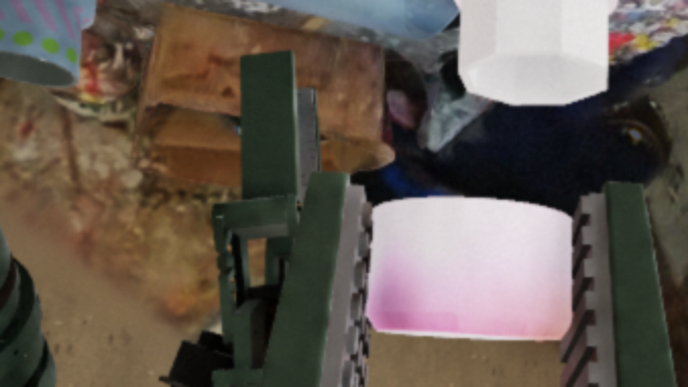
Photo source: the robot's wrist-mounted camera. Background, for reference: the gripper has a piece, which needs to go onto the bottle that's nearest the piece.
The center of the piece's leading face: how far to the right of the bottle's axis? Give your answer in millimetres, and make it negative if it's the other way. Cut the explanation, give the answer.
-7.9
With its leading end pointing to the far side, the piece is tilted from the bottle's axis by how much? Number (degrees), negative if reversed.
0
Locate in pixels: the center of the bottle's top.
[533, 80]
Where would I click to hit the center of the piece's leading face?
[472, 217]
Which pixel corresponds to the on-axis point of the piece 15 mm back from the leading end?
[467, 328]
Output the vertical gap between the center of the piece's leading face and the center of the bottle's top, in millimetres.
20.7 mm
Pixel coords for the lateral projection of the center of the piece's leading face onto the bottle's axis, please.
[529, 220]
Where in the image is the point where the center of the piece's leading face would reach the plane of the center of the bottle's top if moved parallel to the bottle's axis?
[478, 77]
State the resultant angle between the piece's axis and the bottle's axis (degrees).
0°
